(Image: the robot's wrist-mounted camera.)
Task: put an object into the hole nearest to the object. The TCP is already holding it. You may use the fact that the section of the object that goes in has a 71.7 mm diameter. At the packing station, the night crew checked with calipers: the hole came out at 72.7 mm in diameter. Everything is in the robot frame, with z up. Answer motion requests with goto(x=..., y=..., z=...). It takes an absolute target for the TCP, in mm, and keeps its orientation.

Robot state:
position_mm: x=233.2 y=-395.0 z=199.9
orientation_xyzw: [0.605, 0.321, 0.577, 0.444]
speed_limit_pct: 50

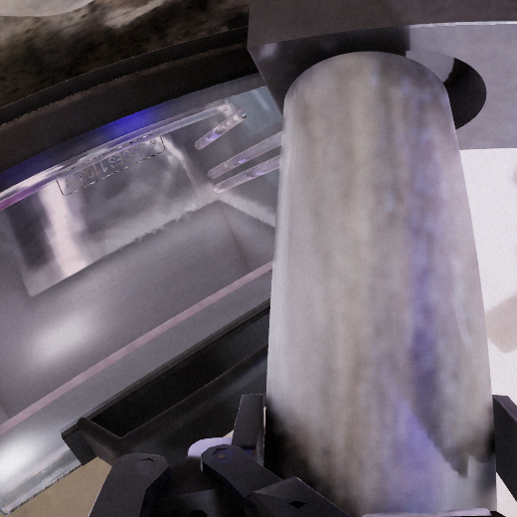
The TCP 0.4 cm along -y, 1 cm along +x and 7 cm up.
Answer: goto(x=243.2, y=-399.0, z=269.9)

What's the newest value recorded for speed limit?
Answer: 50%
